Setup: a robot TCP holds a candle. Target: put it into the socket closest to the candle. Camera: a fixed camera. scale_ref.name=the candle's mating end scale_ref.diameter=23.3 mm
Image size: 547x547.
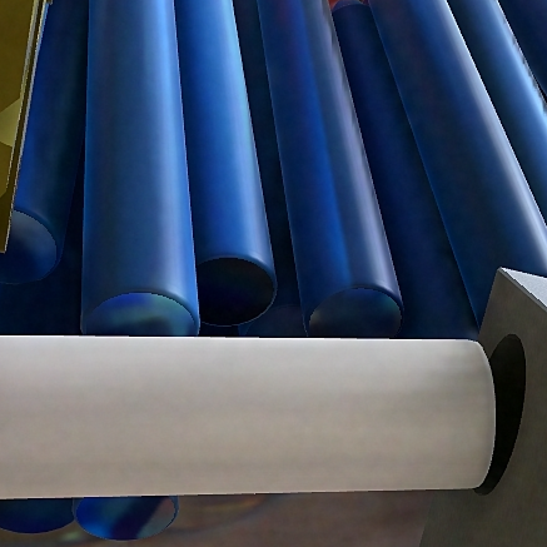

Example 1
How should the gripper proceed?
Swing the candle's back end 11.3 degrees up in the image, pivoting on its leading end. Then push it straight in.
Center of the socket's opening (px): (495,414)
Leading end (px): (476,414)
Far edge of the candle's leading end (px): (458,410)
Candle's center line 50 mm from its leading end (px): (149,415)
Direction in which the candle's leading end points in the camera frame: [0.98, 0.00, 0.20]
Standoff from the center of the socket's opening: 3 mm
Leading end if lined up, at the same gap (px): (477,411)
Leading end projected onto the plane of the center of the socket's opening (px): (493,417)
